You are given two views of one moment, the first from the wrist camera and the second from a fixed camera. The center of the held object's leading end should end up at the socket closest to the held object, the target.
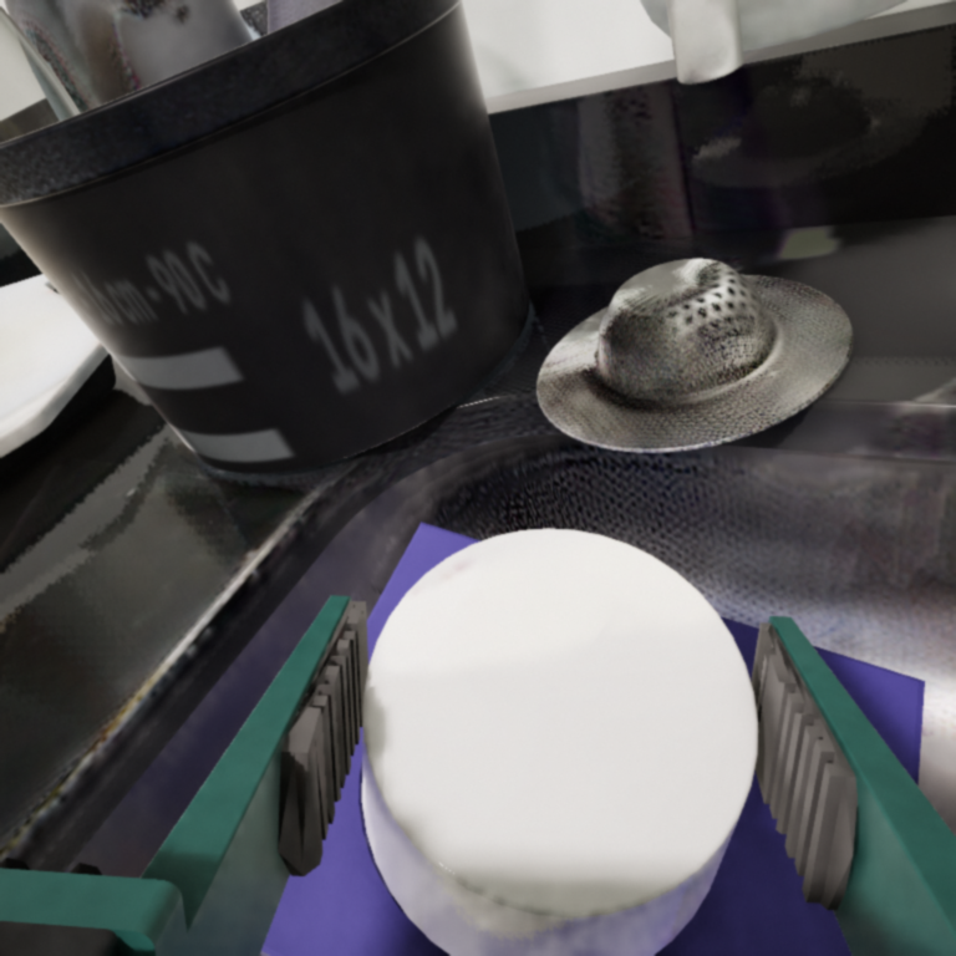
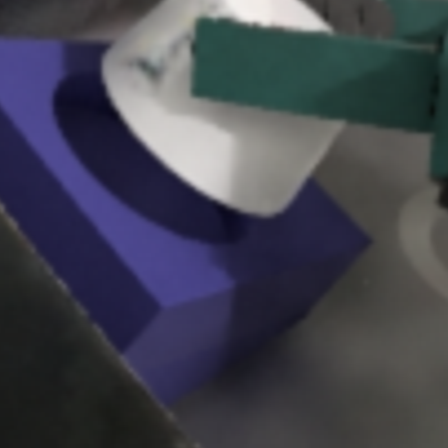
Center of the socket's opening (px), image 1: (529, 772)
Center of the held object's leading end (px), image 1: (543, 772)
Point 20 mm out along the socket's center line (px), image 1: (529, 743)
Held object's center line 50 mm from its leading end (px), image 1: (558, 693)
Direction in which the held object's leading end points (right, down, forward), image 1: [0.01, 0.58, 0.81]
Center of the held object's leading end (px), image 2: (196, 128)
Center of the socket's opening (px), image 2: (156, 154)
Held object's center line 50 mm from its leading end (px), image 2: (289, 24)
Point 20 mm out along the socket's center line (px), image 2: (189, 113)
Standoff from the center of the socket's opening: 16.2 mm
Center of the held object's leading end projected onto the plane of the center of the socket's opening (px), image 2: (170, 161)
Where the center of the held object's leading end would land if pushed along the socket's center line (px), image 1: (542, 794)
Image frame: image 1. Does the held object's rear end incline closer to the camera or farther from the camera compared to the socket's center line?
Closer
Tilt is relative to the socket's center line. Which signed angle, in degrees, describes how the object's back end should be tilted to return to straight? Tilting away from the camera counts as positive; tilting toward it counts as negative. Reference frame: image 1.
+2.8°
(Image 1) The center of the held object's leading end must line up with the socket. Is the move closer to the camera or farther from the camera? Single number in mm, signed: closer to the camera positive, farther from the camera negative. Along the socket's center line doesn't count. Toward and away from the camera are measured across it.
-4.9
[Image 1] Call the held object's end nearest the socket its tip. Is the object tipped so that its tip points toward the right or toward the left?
Its tip points toward the left.
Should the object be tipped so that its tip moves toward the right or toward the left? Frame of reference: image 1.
Its tip should move toward the right.
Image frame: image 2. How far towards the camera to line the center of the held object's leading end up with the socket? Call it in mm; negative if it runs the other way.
2.7
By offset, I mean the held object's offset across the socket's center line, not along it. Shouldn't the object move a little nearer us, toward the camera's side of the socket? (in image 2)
Yes
